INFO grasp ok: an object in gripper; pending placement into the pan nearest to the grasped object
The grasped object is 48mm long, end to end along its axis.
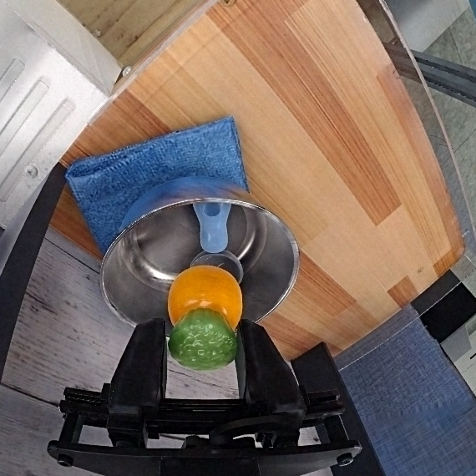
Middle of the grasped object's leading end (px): (205, 290)
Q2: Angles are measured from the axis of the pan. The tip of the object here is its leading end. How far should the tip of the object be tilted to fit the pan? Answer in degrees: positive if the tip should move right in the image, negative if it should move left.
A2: -8°
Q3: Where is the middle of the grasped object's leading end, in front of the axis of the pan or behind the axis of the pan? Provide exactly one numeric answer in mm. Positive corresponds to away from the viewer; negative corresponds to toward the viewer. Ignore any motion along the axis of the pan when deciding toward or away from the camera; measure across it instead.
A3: -1
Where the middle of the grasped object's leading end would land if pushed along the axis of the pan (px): (203, 282)
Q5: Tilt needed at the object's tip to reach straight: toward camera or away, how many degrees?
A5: Toward, 11°
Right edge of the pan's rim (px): (297, 262)
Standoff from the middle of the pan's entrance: 6 mm
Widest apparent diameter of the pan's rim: 192 px
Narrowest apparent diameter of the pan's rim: 133 px
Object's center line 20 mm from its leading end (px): (205, 314)
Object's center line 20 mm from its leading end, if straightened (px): (211, 318)
